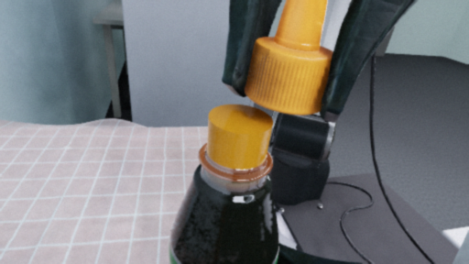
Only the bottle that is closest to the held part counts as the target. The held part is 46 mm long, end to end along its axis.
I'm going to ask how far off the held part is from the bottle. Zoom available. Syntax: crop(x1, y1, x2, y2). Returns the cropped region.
crop(110, 0, 370, 260)
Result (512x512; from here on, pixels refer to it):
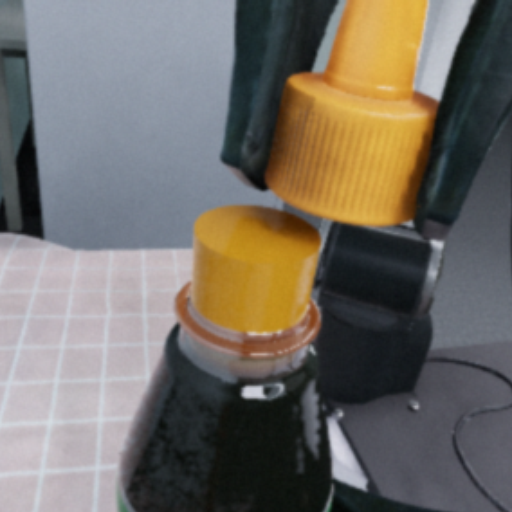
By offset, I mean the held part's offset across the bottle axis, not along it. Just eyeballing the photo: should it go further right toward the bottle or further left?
It should go further left.
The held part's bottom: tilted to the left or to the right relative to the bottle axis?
left
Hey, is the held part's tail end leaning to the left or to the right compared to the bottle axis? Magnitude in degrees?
2 deg right
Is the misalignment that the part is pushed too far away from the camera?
Yes
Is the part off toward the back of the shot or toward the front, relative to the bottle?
Toward the back
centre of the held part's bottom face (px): [341, 191]
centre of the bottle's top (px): [257, 231]
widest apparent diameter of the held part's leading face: 161 px
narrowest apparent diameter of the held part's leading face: 57 px
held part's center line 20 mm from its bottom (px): [366, 90]
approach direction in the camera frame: [-0.11, 0.86, 0.50]
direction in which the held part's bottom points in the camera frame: [-0.14, 0.86, 0.49]
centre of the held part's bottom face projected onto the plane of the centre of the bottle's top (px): [333, 227]
